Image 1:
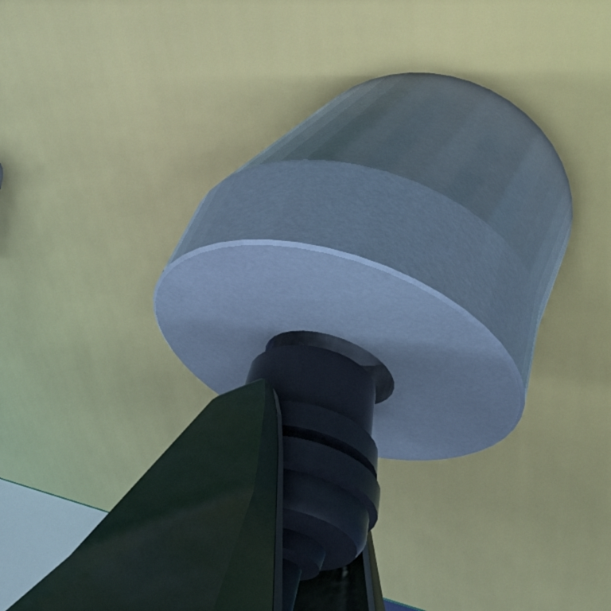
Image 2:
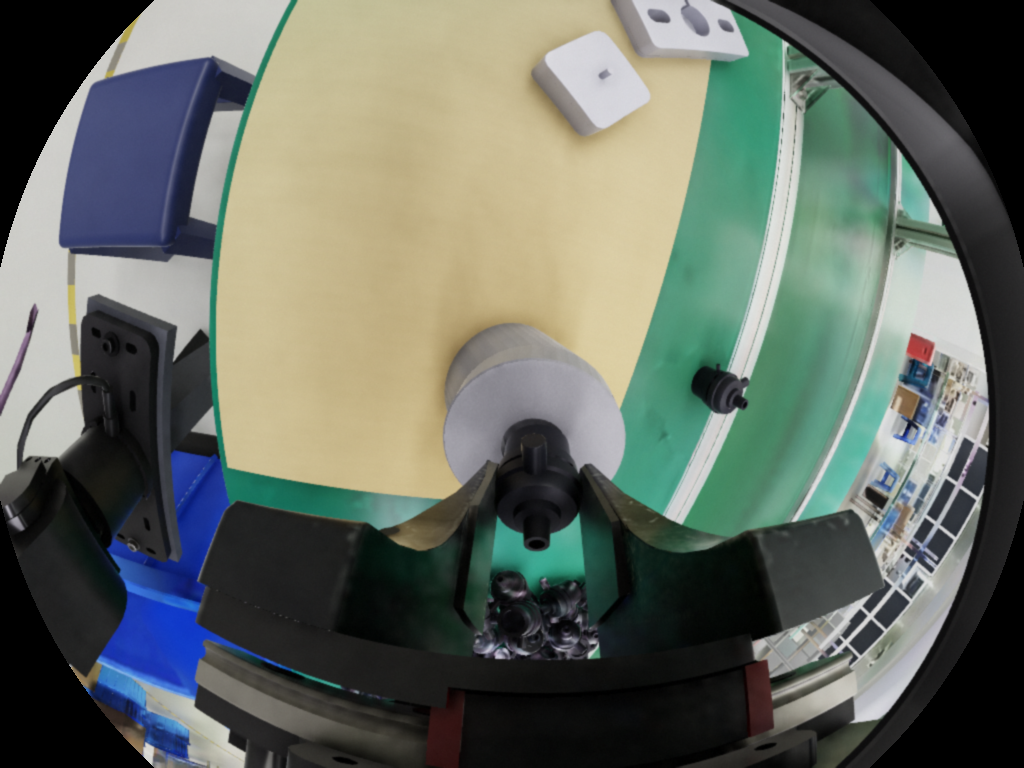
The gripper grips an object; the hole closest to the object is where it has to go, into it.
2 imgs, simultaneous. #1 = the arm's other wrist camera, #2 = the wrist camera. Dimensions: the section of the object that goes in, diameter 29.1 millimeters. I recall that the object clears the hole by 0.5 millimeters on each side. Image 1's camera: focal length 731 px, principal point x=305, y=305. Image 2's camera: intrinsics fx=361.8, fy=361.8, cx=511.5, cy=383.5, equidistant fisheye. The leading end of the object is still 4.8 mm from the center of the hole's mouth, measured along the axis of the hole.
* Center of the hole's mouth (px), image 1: x=328, y=370
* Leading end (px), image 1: x=311, y=384
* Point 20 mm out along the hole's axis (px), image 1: x=300, y=450
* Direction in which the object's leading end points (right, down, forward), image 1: [0.17, -0.76, 0.63]
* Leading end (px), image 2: x=537, y=449
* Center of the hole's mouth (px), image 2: x=533, y=448
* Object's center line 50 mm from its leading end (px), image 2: x=536, y=543
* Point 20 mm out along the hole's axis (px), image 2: x=532, y=472
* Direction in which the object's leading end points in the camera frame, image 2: [0.06, -0.50, 0.86]
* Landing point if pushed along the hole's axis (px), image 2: x=537, y=444
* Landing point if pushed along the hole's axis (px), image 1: x=318, y=366

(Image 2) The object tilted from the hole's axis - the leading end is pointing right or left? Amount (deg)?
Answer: Left, 1°

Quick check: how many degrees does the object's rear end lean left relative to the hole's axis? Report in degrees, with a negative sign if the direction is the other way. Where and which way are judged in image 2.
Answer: -1

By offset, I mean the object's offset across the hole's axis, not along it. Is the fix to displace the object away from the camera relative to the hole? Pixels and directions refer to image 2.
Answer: Yes

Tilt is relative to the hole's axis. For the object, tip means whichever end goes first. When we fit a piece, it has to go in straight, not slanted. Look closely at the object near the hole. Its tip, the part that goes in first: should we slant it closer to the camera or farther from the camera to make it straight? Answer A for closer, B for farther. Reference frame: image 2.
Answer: B

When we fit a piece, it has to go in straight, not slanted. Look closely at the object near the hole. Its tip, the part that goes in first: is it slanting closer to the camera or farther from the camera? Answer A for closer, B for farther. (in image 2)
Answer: A

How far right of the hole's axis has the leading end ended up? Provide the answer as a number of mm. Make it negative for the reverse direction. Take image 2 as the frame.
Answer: 1.7
